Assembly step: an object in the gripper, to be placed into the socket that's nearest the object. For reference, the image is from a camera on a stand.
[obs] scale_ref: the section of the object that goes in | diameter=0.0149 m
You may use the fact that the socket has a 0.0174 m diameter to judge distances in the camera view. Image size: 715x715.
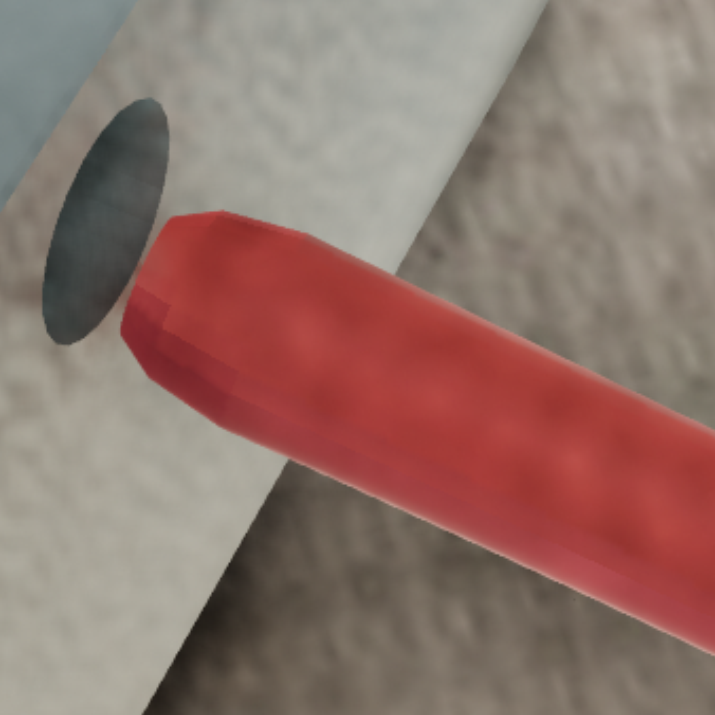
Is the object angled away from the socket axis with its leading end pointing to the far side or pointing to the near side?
Near side

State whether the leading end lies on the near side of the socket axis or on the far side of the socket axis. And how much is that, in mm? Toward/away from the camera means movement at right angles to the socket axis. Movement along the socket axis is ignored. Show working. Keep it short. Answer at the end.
Leading end at (146,274), socket at (107,224)
Gap along the axis ≈ 1.8 mm
Pushed straight in, it lands at (124,265)
Its miss has a component of 30.4 px to the far side
Scale that way ≈ 5.03 px/mm
Offset = 30.4 / 5.03 = 6.0 mm
So: Far side, 6.0 mm

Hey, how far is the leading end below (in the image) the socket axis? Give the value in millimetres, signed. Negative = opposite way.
+2.1

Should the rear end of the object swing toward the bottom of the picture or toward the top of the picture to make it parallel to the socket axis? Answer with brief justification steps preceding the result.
Leading end at (146,274)
30 mm back along its center line: (525,461)
If it were straight, that would be at (533,438)
The difference has a component of 25.5 px toward the bottom of the picture
At about 14.74 px/mm, that's 25.5 / 14.74 = 1.7 mm
Its rear end leans asin(1.7 / 30) = 3° that way, so its leading end points toward the top of the picture
So: Up

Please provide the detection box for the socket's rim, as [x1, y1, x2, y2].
[42, 97, 169, 345]

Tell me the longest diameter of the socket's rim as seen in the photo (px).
263 px

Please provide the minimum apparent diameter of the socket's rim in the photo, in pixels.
92 px

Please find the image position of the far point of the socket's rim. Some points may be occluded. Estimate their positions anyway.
(147,242)

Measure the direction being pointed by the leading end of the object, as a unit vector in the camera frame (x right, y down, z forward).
[-0.89, -0.45, 0.03]

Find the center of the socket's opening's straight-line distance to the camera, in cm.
13.7 cm

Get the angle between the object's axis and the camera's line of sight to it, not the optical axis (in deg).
82 deg

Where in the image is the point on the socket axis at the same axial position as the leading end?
(131,234)
